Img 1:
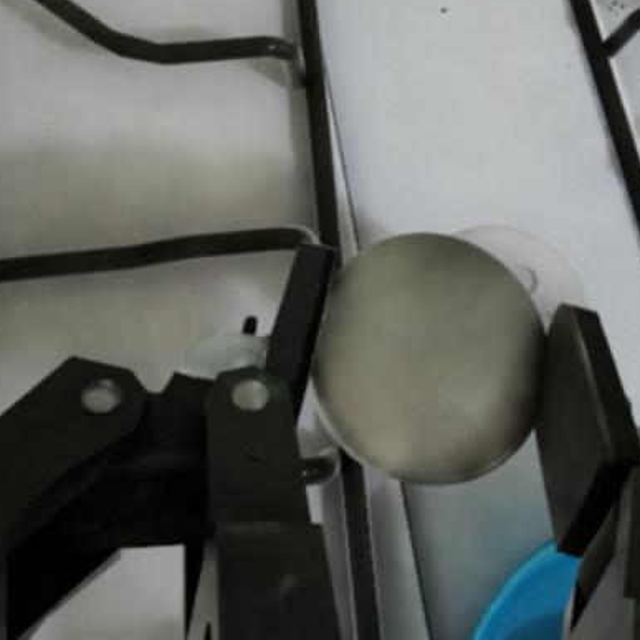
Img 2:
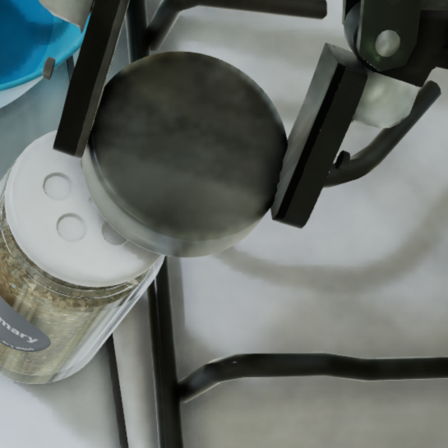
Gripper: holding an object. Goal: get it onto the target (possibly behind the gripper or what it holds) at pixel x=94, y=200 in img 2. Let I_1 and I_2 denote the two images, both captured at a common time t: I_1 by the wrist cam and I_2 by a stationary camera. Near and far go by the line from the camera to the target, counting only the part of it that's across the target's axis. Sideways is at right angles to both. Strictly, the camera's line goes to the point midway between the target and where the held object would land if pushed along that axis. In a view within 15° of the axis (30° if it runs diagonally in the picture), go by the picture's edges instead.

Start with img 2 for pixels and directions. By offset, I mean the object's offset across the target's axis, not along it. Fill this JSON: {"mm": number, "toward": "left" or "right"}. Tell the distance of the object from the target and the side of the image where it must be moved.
{"mm": 12.6, "toward": "left"}
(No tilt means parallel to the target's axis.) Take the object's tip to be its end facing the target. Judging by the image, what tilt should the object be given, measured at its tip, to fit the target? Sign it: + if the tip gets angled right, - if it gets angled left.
-3.3°
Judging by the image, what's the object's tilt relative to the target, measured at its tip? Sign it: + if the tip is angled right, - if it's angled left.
3.3°
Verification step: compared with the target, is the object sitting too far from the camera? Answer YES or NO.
YES
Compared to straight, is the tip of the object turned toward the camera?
No
